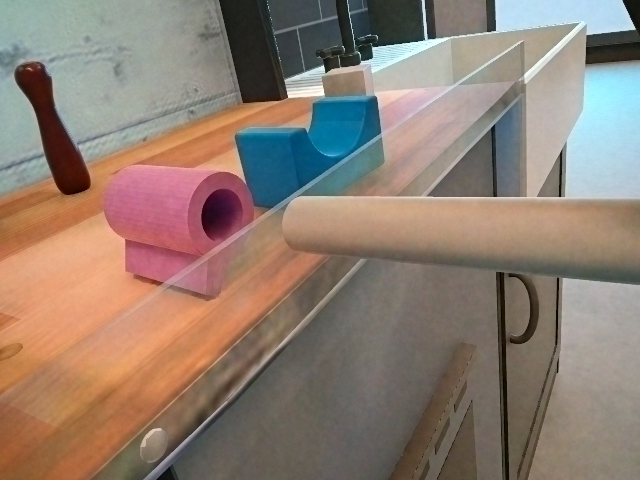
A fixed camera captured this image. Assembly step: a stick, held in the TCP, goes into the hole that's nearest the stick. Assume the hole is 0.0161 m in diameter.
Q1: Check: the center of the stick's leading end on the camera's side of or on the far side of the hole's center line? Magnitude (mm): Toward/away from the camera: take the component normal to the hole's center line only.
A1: 2.5 mm to the far side
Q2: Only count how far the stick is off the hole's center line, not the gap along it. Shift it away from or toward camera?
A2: Toward
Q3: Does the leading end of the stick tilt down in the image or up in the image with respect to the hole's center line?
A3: Down
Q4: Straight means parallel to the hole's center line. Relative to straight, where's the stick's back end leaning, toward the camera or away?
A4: It's leaning toward the camera.
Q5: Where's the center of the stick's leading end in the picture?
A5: (300, 224)
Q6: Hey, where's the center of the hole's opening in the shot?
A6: (222, 215)
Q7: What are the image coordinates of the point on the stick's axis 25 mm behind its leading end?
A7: (380, 228)
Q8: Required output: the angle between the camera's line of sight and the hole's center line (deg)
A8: 42
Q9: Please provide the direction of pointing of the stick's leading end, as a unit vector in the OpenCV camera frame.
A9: [-0.78, -0.06, 0.63]
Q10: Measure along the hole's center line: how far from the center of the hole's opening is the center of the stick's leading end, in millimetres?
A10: 27.6 mm
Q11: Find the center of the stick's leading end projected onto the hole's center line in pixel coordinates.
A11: (294, 226)
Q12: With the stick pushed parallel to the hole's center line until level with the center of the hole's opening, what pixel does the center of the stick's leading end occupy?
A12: (229, 214)
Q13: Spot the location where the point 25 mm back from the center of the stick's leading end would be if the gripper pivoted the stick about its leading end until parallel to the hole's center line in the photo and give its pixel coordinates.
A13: (381, 236)
